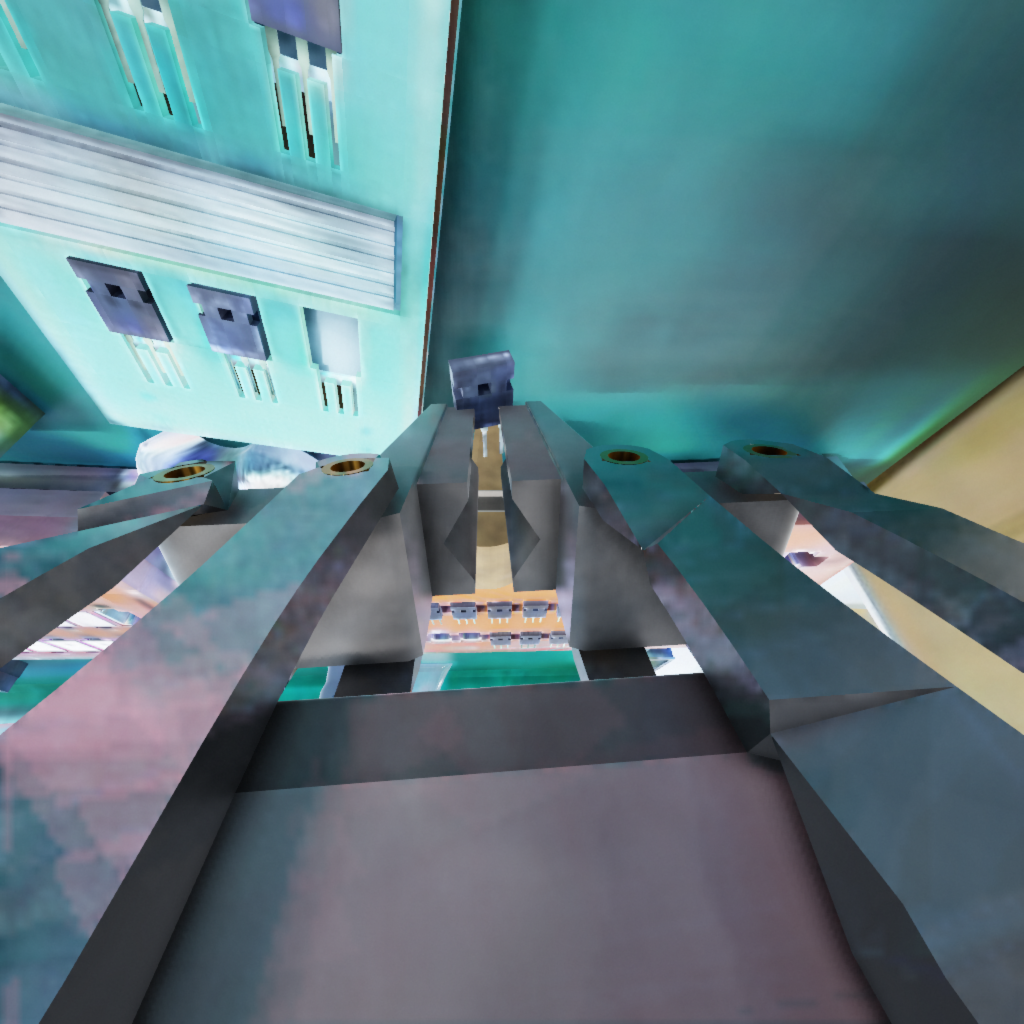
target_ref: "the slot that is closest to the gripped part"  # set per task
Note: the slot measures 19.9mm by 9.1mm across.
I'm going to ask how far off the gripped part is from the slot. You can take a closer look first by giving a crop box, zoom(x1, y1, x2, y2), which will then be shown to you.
zoom(360, 300, 630, 570)
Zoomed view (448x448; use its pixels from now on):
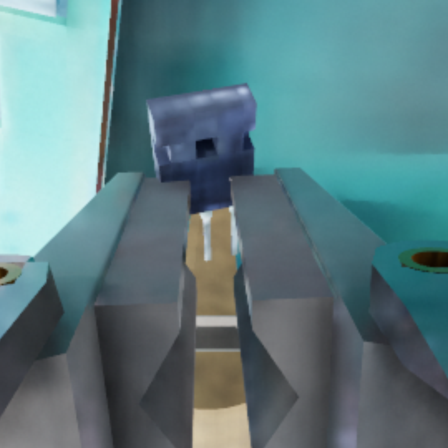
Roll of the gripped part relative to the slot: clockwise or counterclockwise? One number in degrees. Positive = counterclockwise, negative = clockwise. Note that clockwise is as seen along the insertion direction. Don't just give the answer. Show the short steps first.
Across its leading end, its midline runs from (179, 265) to (236, 253)
Matched to the slot, that would run from (178, 259) to (238, 259)
So it's rolled about 16° counterclockwise
Final answer: 16
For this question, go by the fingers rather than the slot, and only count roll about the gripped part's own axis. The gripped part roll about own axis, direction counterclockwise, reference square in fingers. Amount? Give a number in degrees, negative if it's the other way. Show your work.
Across its leading end, its midline runs from (179, 265) to (236, 253)
Square in the fingers, that would run from (178, 260) to (238, 258)
So it's rolled about 13° counterclockwise
Final answer: 13
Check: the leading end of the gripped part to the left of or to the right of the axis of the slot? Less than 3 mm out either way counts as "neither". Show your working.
Leading end at (208, 259), slot at (209, 333)
Gap along the axis ≈ 22.8 mm
Pushed straight in, it lands at (210, 330)
Its miss has a component of 1.3 px right
Scale that way ≈ 4.4 px/mm
Offset = 1.3 / 4.4 = 0.3 mm
Final answer: neither
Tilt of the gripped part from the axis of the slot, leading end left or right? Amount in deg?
0°
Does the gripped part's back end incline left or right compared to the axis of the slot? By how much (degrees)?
0°
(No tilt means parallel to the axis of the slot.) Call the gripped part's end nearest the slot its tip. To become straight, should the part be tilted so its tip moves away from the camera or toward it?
It should be tilted so its tip moves toward the camera.
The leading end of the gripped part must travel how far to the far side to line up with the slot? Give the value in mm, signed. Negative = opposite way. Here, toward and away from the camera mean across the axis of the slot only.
-0.7
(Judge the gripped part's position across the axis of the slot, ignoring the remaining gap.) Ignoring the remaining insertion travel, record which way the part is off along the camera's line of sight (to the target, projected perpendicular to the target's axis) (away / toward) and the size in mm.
Away, 0.7 mm
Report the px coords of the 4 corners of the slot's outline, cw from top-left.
(166, 317), (252, 317), (253, 349), (164, 349)
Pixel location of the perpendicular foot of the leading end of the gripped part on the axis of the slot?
(206, 262)
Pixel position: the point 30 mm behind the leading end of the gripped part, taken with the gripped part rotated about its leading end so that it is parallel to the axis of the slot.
(204, 128)
